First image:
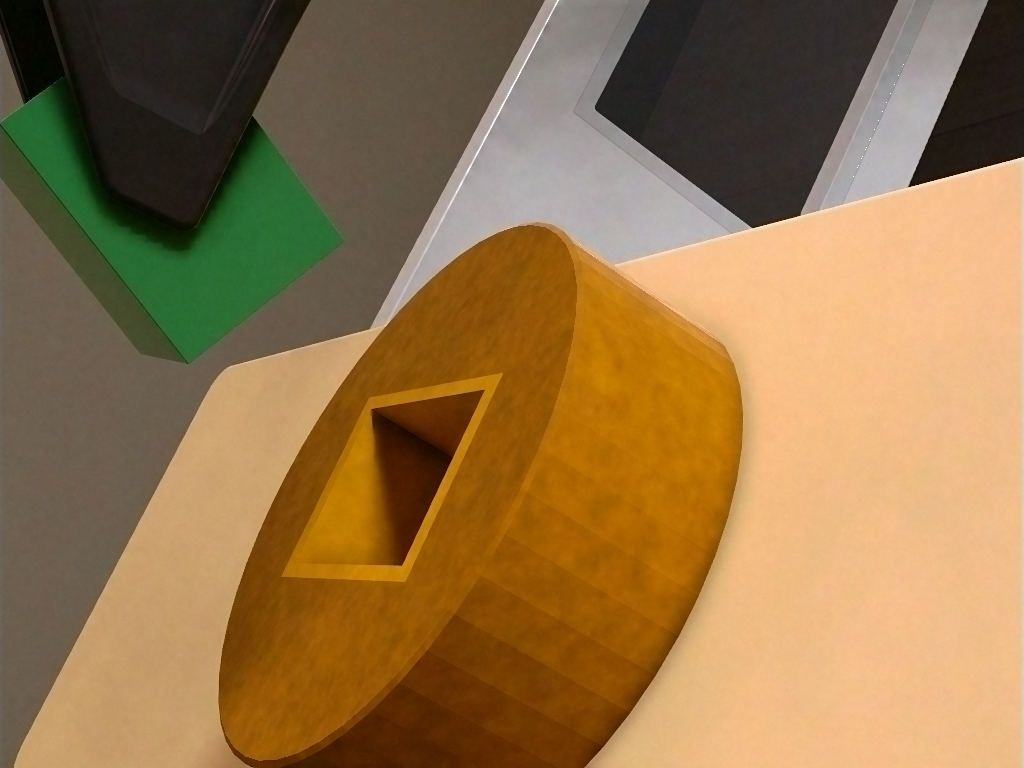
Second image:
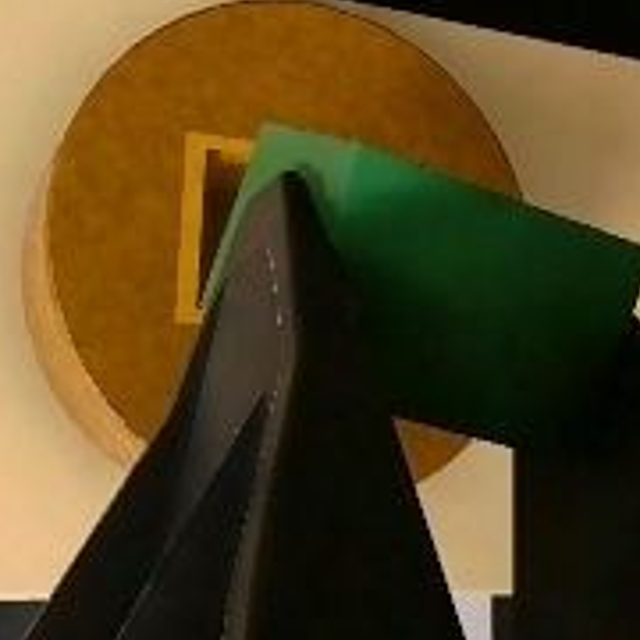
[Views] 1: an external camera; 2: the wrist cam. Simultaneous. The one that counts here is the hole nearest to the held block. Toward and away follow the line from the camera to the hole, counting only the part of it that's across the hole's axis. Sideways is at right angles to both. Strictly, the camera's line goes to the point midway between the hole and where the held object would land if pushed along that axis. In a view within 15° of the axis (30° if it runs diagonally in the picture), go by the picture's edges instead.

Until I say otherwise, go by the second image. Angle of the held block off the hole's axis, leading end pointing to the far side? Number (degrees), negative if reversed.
13
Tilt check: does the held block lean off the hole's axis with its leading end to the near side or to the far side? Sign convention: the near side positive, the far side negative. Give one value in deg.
-13
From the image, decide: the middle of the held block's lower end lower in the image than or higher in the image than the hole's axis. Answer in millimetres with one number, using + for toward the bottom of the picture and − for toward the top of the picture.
5.0
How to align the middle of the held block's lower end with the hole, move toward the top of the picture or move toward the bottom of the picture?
up
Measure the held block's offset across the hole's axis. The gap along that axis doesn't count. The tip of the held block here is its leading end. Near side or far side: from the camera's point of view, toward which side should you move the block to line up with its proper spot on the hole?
Far side
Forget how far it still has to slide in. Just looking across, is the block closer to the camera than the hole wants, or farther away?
closer
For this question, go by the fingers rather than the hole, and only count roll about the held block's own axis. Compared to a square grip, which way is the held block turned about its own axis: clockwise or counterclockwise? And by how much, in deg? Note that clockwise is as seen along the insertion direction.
1 degree clockwise
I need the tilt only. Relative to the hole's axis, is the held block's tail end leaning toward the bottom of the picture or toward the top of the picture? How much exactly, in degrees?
18 degrees down
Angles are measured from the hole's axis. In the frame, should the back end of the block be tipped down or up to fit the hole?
up
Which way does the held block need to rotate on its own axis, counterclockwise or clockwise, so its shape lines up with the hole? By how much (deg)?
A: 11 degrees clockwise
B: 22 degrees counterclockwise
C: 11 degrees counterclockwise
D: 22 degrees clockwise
C
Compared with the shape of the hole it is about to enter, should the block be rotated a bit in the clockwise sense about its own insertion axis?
No
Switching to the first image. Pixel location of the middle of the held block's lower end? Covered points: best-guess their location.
(236,300)
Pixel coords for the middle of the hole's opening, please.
(385,480)
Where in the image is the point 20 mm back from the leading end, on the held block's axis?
(146,183)
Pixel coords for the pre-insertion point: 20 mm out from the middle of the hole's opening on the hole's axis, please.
(271,414)
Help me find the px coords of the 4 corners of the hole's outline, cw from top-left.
(371,408), (485,389), (402,565), (295,563)
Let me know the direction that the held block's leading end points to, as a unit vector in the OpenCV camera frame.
[0.57, 0.78, 0.26]
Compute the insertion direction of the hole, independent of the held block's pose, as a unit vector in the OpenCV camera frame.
[0.78, 0.49, 0.38]
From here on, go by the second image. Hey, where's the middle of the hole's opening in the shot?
(312,239)
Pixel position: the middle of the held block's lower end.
(356,252)
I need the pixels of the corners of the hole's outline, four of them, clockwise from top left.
(205,147), (414,177), (415,327), (196,308)
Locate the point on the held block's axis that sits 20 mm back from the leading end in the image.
(413,281)
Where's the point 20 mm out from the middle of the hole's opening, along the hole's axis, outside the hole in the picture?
(359,212)
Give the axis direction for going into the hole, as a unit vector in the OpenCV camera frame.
[-0.38, 0.27, 0.88]
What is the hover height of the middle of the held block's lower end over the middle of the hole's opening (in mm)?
33.7
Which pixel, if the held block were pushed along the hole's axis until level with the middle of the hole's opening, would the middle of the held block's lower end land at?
(275,292)
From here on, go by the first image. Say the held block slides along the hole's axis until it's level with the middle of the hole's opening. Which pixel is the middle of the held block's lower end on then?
(432,419)
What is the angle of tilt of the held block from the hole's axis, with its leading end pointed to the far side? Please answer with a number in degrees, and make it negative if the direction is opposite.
-5
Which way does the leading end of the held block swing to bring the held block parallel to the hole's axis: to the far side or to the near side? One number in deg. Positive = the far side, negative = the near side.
5
